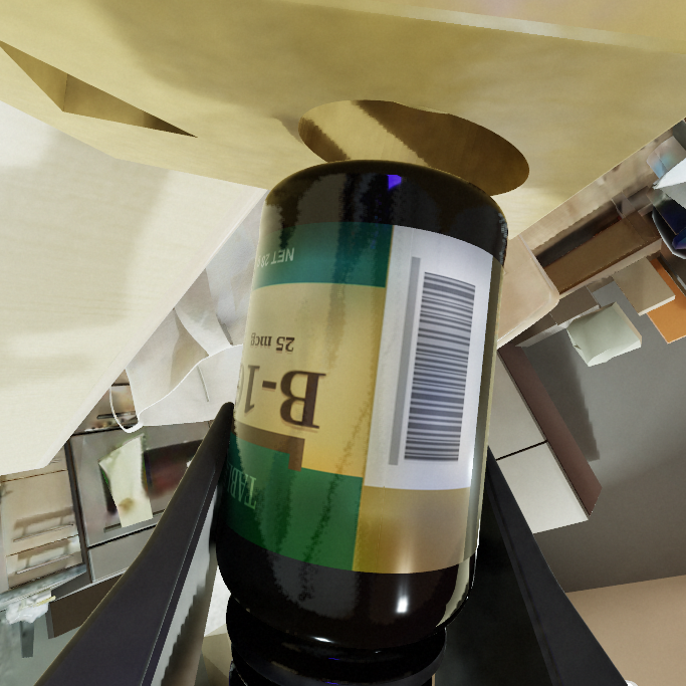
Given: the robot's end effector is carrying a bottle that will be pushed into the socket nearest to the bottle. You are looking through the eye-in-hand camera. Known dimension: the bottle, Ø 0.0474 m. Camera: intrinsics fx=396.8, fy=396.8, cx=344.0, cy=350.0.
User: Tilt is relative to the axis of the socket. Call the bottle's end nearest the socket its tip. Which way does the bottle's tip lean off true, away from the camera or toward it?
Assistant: Away
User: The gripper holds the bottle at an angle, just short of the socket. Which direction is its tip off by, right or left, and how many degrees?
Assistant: Left, 7 degrees
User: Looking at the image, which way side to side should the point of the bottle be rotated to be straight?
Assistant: Right
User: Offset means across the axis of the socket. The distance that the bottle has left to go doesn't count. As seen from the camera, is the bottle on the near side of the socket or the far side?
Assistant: near
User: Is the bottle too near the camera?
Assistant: Yes
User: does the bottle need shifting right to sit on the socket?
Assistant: yes
